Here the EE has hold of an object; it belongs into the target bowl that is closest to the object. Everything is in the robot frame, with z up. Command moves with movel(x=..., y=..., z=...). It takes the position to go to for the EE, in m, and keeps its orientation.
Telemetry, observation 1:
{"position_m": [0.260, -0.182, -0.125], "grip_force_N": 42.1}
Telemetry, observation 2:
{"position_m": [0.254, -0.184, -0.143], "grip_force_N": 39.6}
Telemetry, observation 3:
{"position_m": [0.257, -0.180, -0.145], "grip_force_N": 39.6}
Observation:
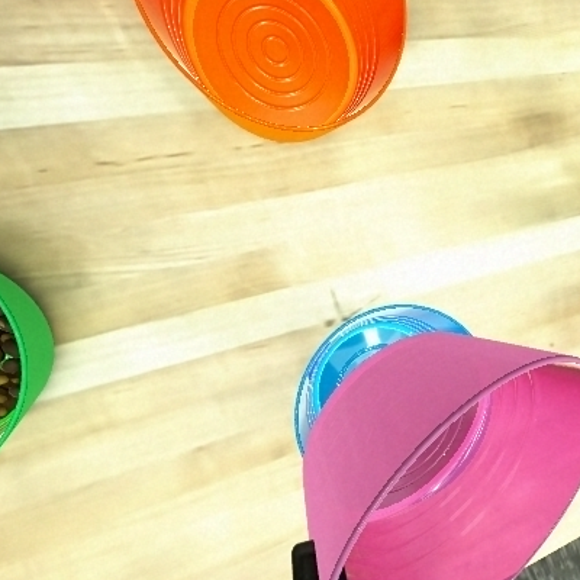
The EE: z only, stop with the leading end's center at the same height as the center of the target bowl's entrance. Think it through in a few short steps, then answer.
Now at [0.257, -0.180, -0.145]
Move by [0.000, 0.000, -0.044]
x: 0.257 + 0.000 = 0.257
y: -0.180 + 0.000 = -0.180
z: -0.145 - 0.044 = -0.189
So: movel(x=0.257, y=-0.180, z=-0.189)
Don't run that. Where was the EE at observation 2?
[0.254, -0.184, -0.143]
